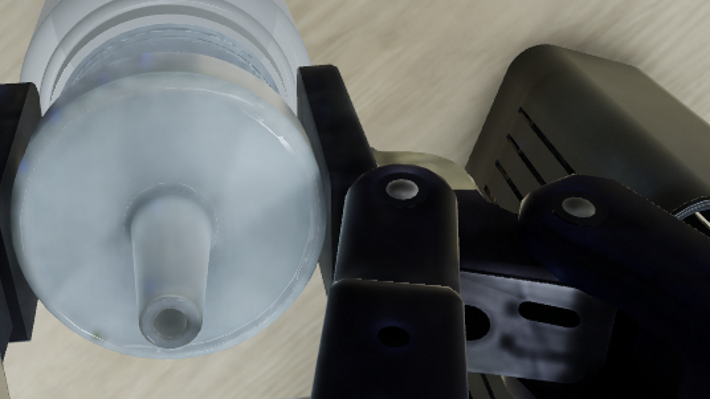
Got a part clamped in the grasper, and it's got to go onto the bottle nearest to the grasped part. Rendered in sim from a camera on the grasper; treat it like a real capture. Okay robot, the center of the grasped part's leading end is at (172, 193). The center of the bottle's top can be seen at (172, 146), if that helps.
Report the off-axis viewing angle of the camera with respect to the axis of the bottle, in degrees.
26°

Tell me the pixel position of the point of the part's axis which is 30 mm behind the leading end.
(171, 305)

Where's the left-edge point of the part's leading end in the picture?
(21, 200)

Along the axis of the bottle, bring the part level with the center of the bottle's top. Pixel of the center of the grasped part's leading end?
(170, 147)

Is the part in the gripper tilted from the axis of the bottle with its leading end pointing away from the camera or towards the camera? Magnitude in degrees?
Away, 7°

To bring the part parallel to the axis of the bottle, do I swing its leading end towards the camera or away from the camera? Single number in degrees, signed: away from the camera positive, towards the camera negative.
-7
